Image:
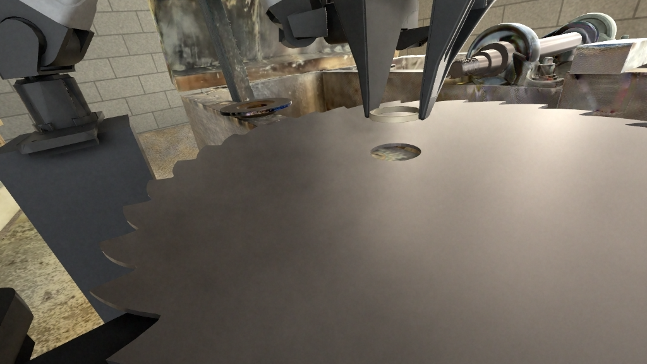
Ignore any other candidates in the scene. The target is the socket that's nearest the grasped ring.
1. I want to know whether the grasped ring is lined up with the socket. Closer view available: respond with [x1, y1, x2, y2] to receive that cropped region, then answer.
[340, 90, 440, 190]
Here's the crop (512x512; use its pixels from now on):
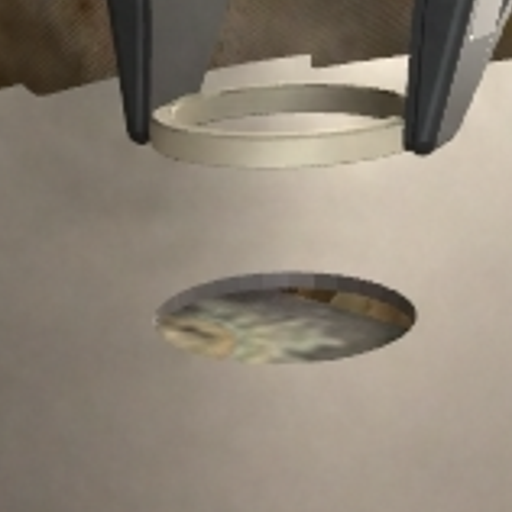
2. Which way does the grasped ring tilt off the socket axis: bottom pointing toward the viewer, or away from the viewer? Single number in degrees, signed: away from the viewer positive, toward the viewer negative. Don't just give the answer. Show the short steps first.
Bottom at (286, 136)
10 mm back along its center line: (288, 46)
If it were straight, that would be at (287, 46)
The difference has a component of 0.6 px away from the viewer
At about 1.77 px/mm, that's 0.6 / 1.77 = 0.3 mm
Its upper end leans asin(0.3 / 10) = 2° that way, so its bottom points toward the viewer
Answer: -2
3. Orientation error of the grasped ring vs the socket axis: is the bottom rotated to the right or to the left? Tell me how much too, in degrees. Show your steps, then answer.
Bottom at (286, 136)
10 mm back along its center line: (288, 46)
If it were straight, that would be at (287, 46)
The difference has a component of 1.4 px to the right
At about 9.42 px/mm, that's 1.4 / 9.42 = 0.1 mm
Its upper end leans asin(0.1 / 10) = 1° that way, so its bottom points to the left
Answer: 1° left
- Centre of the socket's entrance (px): (282, 314)
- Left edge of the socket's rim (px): (152, 317)
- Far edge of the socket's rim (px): (282, 271)
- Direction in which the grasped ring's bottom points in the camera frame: [0.09, 0.90, 0.42]
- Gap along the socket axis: 21.5 mm
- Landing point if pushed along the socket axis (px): (284, 313)
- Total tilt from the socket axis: 2°
